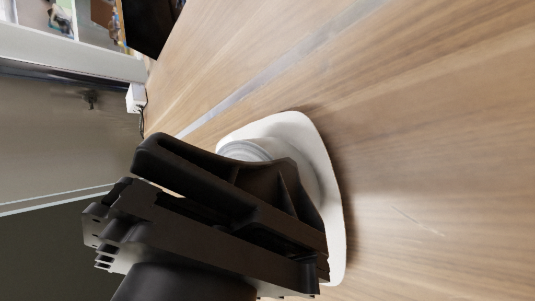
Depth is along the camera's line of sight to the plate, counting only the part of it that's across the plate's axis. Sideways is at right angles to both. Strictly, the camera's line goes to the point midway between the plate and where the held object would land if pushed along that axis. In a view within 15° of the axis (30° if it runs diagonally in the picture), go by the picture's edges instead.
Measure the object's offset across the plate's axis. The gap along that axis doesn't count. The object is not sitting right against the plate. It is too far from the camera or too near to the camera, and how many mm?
Too near to the camera, by 22.5 mm.

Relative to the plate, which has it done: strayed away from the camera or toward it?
toward

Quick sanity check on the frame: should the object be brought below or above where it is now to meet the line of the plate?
Below

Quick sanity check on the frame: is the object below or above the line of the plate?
Above

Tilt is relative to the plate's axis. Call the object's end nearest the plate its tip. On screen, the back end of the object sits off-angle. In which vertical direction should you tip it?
Up

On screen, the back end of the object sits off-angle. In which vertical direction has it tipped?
Down

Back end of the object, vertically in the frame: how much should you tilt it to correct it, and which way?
3°, up

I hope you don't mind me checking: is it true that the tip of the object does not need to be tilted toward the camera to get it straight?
No
